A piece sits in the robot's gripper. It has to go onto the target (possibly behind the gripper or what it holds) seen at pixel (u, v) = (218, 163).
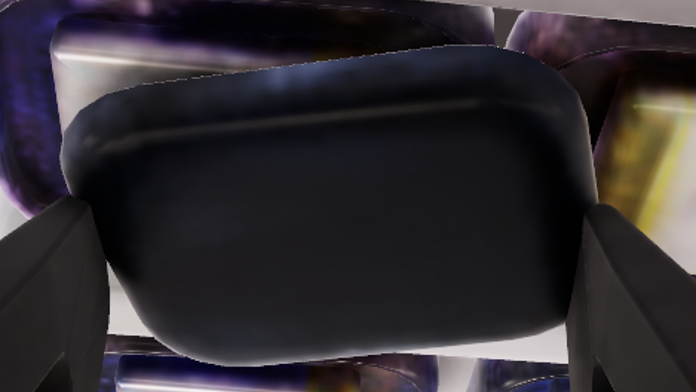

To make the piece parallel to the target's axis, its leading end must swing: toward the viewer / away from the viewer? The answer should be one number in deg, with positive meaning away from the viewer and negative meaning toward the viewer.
-4

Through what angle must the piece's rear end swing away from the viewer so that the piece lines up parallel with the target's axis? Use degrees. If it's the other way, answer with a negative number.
4

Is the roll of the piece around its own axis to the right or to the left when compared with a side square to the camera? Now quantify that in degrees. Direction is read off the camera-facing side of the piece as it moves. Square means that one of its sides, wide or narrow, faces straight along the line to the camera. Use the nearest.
15° left

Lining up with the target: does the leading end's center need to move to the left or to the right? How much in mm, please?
12.0 mm left

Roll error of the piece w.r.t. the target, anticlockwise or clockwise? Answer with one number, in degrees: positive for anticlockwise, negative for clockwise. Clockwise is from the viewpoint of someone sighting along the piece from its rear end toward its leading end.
17

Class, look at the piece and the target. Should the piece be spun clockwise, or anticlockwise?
clockwise

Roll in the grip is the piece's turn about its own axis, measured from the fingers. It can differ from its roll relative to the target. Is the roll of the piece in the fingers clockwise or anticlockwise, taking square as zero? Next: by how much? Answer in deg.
13° anticlockwise

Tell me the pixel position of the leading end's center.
(344, 215)

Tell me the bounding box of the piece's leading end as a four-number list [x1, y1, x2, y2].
[24, 27, 613, 360]

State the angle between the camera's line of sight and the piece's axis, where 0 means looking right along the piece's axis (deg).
50

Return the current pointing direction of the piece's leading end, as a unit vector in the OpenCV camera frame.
[0.00, -0.66, 0.75]

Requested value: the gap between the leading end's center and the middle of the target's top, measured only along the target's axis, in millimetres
4.7

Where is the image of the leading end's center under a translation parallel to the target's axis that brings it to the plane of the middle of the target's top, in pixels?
(346, 174)
